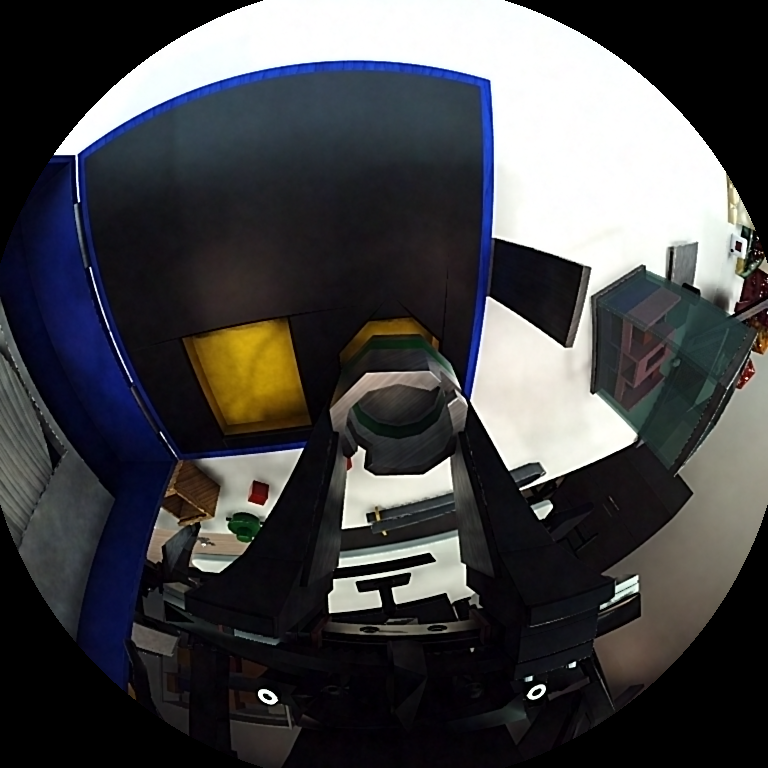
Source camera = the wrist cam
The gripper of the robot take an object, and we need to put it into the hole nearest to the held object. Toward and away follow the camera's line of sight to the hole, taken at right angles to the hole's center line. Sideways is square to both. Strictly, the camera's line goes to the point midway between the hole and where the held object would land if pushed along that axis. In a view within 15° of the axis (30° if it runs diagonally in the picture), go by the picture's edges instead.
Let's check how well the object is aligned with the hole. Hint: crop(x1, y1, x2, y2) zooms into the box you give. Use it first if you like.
crop(290, 260, 510, 480)
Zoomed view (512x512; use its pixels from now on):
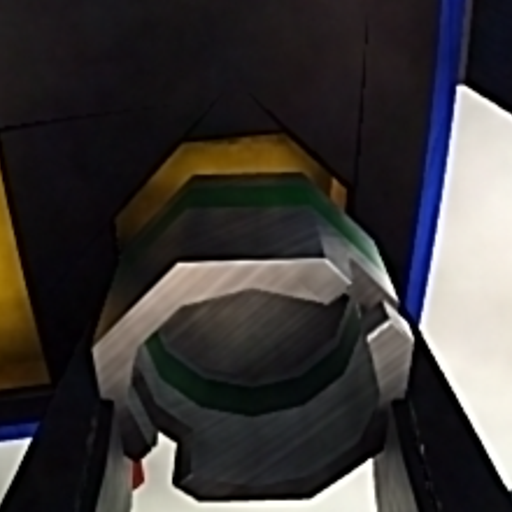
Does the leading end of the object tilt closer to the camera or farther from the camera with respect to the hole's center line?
farther
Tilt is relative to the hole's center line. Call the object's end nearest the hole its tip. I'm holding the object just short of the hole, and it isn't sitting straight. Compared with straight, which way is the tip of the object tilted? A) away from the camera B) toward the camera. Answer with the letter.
A
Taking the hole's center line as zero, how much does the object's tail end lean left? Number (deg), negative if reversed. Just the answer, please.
10.1
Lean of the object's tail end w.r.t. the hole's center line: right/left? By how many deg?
10.1° left
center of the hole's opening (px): [236, 249]
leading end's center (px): [250, 287]
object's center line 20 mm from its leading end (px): [252, 355]
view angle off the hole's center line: 33.7°
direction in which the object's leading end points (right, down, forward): [0.03, -0.50, 0.87]
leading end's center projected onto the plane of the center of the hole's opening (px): [235, 251]
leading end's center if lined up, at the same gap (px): [251, 284]
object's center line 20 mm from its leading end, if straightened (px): [281, 363]
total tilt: 13.6°
